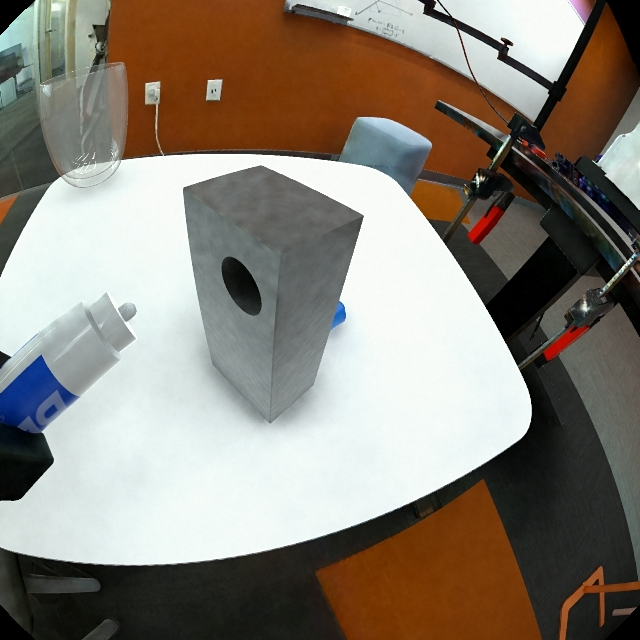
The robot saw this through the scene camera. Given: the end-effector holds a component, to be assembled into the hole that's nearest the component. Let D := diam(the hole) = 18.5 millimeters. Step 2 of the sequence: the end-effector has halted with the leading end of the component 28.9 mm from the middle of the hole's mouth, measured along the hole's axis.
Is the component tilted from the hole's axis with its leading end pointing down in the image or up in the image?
Up

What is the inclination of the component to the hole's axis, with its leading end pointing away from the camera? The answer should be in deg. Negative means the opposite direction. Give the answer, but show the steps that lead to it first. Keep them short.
Leading end at [135, 305]
30 mm back along its center line: [38, 383]
If it were straight, that would be at [27, 377]
The difference has a component of 5.0 px farther from the camera
At about 1.26 px/mm, that's 5.0 / 1.26 = 4.0 mm
Its back end leans asin(4.0 / 30) = 8° that way, so its leading end points closer to the camera
=> -8

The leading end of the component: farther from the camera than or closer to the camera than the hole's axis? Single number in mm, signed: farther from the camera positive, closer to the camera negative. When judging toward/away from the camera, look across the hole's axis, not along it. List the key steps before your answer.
Leading end at [135, 305], hole at [240, 286]
Gap along the axis ≈ 28.9 mm
Pushed straight in, it lands at [236, 251]
Its miss has a component of 12.6 px closer to the camera
Scale that way ≈ 1.68 px/mm
Offset = 12.6 / 1.68 = 7.5 mm
=> -7.5

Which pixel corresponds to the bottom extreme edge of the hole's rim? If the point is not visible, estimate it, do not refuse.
[255, 315]

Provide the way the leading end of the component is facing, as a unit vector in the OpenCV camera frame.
[0.70, -0.56, 0.45]

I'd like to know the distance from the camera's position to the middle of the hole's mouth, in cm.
8.4 cm

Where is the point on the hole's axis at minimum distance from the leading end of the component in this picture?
[150, 340]
